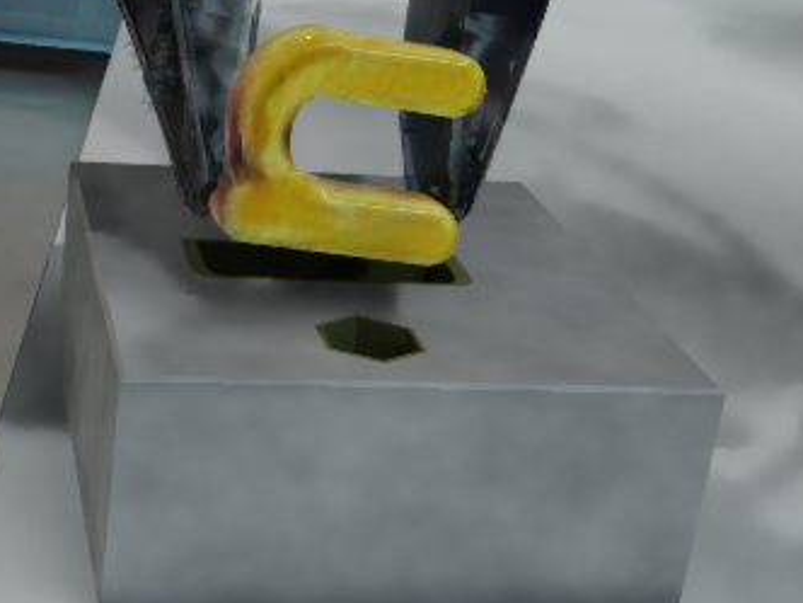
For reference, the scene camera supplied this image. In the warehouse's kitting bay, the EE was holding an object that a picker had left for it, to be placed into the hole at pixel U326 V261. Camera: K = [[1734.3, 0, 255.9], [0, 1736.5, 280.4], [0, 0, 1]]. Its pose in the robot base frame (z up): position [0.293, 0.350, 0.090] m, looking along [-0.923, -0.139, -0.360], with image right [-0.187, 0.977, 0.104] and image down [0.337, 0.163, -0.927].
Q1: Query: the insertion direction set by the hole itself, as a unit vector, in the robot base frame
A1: [0.00, 0.00, -1.00]
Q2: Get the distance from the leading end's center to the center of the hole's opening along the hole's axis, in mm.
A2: 6.7 mm
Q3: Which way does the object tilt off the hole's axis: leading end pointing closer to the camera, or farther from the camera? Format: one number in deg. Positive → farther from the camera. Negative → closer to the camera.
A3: -9
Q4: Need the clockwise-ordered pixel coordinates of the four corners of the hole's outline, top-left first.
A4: (195, 240), (435, 249), (461, 283), (208, 275)
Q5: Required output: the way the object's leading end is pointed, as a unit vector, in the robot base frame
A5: [0.15, -0.04, -0.99]
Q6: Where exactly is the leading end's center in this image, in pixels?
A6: (328, 250)
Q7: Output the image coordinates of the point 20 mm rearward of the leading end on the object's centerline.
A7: (366, 48)
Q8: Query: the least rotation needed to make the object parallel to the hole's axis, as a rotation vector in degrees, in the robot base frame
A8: [2, 9, 0]
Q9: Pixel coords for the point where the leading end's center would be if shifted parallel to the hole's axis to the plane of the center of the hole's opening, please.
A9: (320, 312)
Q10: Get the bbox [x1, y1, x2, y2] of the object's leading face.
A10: [208, 226, 450, 273]
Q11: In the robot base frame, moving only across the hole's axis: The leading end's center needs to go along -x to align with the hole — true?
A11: yes
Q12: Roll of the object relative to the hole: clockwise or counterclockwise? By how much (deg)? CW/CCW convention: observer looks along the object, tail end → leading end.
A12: clockwise, 1°
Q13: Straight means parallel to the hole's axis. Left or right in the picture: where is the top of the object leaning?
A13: Right
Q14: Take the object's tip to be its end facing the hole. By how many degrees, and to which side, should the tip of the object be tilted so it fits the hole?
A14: 3° to the right
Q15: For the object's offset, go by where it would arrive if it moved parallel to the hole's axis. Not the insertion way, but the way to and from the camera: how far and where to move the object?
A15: 14.7 mm farther from the camera
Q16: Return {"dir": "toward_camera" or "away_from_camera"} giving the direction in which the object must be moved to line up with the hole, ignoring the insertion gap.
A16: {"dir": "away_from_camera"}
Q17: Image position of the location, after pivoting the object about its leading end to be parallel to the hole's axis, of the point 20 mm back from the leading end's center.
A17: (354, 51)
